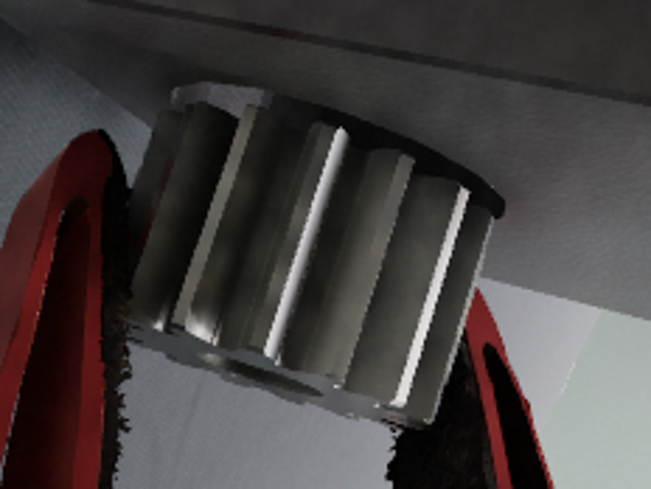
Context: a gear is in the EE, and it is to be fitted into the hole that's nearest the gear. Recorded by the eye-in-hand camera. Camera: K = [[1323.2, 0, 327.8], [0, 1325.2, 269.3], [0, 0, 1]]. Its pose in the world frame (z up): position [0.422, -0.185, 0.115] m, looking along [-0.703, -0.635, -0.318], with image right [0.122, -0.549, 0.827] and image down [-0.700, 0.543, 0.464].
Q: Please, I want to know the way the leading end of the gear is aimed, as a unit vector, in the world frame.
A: [0.56, -0.80, -0.24]
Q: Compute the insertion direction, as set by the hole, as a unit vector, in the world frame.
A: [0.59, -0.78, -0.21]
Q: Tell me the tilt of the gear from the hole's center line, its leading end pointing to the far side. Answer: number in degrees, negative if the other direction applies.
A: 3
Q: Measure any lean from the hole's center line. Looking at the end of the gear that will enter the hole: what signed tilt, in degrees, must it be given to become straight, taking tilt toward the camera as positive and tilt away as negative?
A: 3°
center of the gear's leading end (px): (325,175)
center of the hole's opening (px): (337,158)
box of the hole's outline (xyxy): [172, 83, 505, 223]
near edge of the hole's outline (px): (352,115)
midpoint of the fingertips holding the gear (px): (294,226)
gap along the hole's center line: 3.0 mm
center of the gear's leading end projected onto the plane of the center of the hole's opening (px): (333,152)
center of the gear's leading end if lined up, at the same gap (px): (329,181)
